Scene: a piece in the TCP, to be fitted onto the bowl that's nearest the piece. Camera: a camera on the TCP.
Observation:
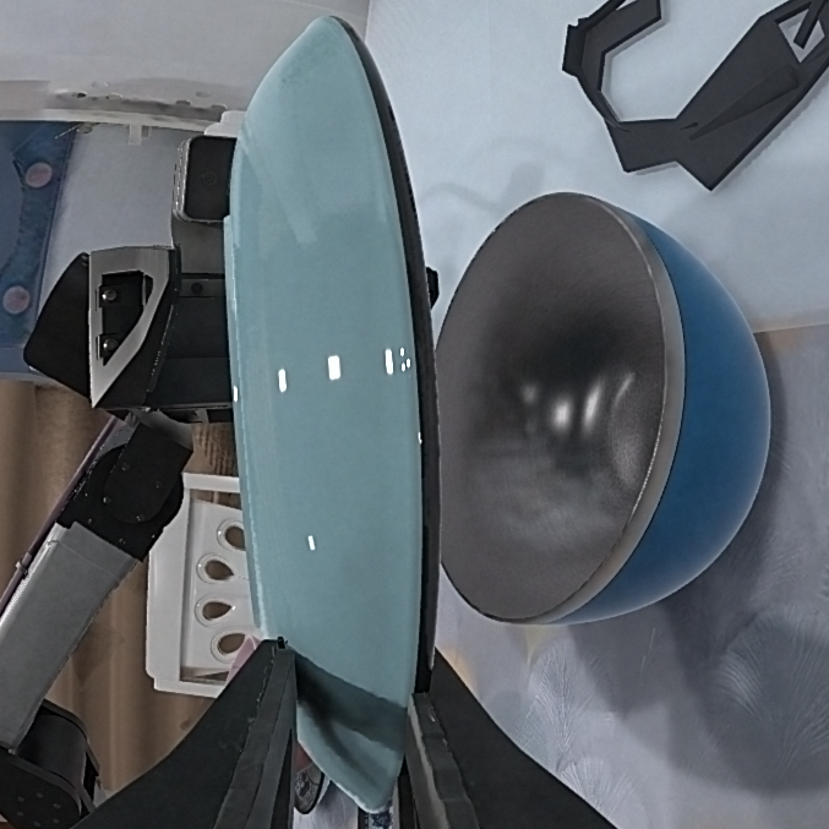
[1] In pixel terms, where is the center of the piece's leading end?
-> (325, 416)
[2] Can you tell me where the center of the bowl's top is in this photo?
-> (510, 401)
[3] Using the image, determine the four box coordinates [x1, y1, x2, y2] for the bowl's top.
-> [421, 192, 667, 624]
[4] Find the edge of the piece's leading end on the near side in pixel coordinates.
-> (445, 485)
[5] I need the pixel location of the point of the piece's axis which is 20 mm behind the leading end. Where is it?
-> (242, 422)
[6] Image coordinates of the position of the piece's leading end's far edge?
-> (293, 398)
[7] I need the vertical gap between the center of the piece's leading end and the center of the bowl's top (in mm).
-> 53.3 mm
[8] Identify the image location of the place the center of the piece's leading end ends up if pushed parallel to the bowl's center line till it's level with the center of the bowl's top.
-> (516, 444)
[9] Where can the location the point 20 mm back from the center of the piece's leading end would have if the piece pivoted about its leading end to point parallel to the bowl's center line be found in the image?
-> (243, 406)
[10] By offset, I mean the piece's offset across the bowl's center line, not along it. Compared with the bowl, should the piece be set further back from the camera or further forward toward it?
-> Further back
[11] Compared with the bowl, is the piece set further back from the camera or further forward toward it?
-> Further forward
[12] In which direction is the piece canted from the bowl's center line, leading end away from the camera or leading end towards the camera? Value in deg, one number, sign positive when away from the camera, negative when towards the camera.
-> -6
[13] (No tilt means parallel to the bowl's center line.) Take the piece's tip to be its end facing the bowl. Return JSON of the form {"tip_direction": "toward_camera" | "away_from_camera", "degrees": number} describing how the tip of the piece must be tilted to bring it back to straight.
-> {"tip_direction": "away_from_camera", "degrees": 6}
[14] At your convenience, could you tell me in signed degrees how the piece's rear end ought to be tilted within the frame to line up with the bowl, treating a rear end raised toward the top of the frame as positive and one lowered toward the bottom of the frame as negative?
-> +11°
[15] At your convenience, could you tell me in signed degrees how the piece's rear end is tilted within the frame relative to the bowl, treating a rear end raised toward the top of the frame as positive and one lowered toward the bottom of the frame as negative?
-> -11°
